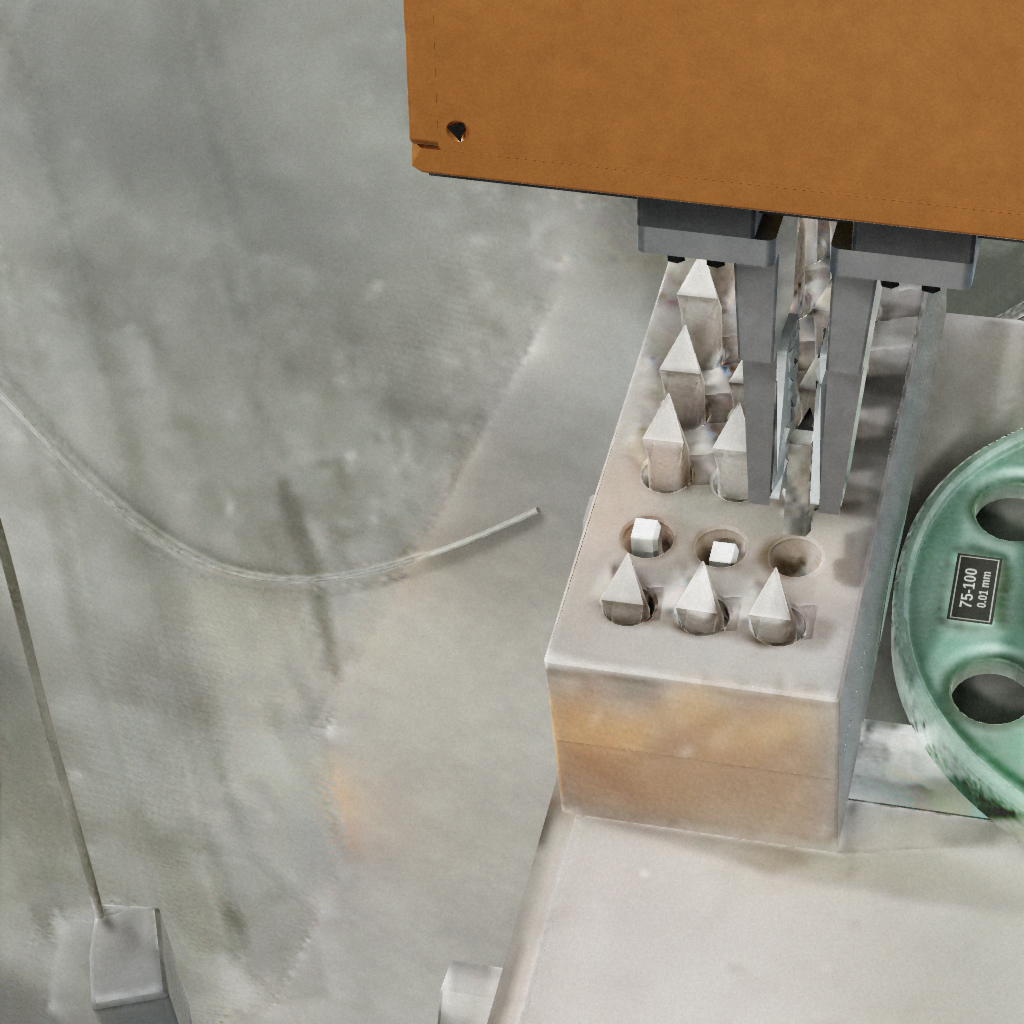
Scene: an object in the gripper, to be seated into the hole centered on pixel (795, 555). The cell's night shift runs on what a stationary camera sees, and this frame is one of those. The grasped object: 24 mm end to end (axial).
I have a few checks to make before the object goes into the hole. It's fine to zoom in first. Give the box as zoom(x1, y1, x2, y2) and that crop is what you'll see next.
zoom(670, 350, 980, 660)
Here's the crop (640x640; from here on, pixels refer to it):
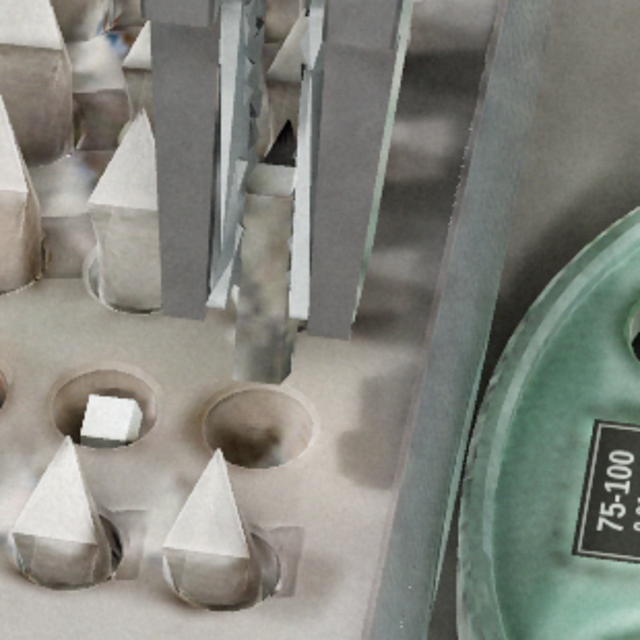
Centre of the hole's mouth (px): (258, 424)
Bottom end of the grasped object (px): (264, 367)
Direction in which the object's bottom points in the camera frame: [0.01, 0.82, 0.57]
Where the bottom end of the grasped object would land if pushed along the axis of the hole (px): (264, 465)
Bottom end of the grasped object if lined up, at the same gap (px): (258, 325)

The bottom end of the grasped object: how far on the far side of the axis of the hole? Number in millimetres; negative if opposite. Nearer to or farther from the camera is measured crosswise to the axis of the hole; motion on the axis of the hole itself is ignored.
-6.0

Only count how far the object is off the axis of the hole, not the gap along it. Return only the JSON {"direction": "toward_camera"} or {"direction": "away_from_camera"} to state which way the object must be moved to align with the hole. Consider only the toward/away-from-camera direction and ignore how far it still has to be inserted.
{"direction": "away_from_camera"}

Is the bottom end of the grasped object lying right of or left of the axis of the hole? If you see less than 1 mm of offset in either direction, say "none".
none

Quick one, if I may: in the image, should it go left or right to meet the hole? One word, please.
left

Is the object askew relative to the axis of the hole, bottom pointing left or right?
Left

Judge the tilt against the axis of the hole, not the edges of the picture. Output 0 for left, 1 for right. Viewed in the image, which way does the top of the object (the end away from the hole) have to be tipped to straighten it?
0

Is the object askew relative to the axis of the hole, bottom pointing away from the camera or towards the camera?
Towards

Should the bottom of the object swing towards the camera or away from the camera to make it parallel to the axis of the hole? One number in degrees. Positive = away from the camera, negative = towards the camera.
12
